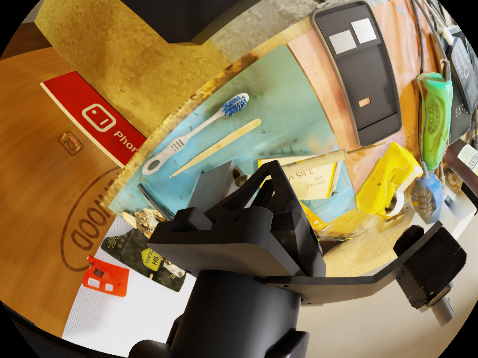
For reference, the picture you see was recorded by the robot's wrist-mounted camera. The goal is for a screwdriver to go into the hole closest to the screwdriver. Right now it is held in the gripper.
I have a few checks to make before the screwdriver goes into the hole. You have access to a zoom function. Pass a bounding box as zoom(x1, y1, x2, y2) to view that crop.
zoom(180, 140, 280, 240)
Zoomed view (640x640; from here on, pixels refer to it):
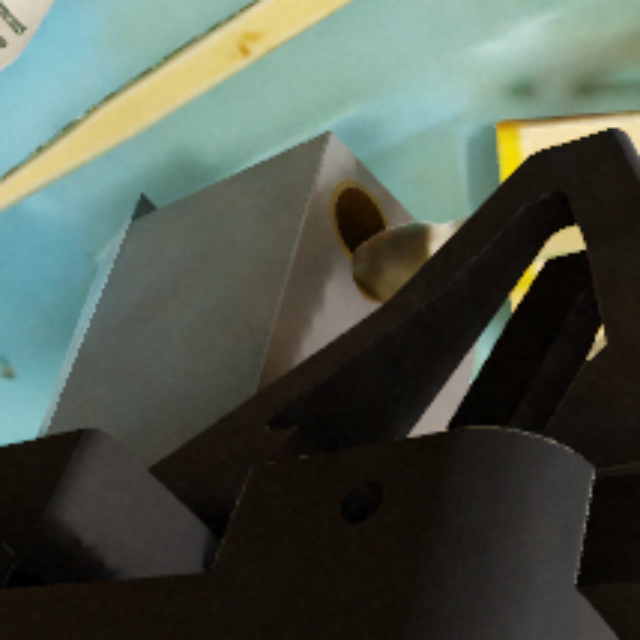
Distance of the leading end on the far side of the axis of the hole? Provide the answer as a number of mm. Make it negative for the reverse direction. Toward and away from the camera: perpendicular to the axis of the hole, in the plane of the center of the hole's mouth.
-4
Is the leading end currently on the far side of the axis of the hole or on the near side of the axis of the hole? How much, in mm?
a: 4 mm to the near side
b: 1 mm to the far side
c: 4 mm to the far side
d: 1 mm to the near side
a
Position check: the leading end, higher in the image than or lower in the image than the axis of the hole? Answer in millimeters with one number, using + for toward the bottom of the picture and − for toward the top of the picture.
+7
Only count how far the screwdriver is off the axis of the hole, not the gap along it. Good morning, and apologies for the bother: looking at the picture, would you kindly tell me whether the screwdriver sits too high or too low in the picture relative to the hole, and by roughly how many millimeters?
Too low, by 7 mm
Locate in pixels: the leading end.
[370, 273]
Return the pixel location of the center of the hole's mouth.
[362, 226]
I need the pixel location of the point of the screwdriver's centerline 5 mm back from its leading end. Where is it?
[397, 266]
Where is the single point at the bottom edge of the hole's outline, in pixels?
[376, 264]
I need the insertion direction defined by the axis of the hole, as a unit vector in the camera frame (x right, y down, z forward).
[-0.78, 0.29, 0.55]
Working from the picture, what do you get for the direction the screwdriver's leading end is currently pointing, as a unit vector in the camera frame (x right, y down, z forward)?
[-0.80, 0.22, 0.56]
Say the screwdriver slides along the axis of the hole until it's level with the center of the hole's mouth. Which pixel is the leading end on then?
[366, 275]
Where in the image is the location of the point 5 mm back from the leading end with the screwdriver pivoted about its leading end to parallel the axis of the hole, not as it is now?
[397, 264]
